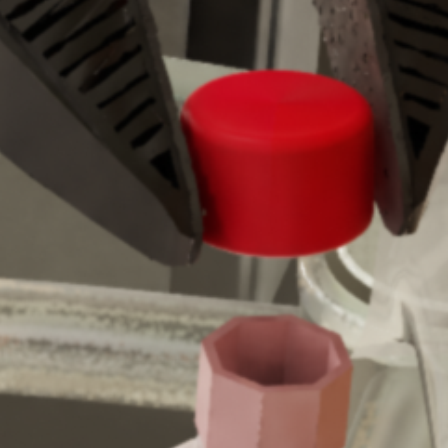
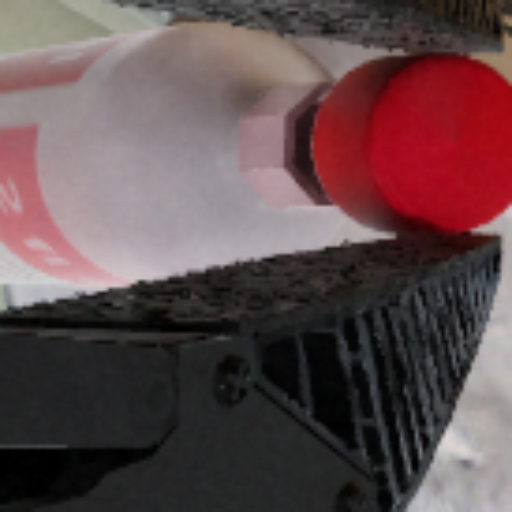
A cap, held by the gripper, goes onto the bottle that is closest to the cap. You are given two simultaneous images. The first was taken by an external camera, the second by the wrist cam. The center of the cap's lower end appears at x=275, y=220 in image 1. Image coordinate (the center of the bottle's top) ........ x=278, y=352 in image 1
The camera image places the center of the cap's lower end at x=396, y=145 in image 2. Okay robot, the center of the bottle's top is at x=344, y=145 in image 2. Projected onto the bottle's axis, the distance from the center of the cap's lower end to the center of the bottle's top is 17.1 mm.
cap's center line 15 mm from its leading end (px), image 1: x=277, y=107
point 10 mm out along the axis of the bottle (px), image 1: x=283, y=283
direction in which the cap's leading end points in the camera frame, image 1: [-0.03, 0.90, 0.43]
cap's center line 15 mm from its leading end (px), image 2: x=456, y=143
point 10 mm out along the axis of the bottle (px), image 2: x=386, y=142
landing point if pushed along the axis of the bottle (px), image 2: x=323, y=149
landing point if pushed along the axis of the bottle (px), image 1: x=265, y=339
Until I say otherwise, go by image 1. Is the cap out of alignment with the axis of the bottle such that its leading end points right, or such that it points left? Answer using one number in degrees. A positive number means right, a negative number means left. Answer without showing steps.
3
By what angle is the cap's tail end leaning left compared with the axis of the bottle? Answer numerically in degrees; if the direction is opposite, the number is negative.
3
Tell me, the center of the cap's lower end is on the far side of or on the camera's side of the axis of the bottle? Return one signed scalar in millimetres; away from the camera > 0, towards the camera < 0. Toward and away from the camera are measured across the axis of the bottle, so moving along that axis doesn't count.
2.8
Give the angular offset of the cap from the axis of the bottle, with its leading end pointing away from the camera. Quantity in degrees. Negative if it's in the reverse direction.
-5
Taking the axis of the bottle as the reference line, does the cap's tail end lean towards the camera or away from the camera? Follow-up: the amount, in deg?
away, 5°
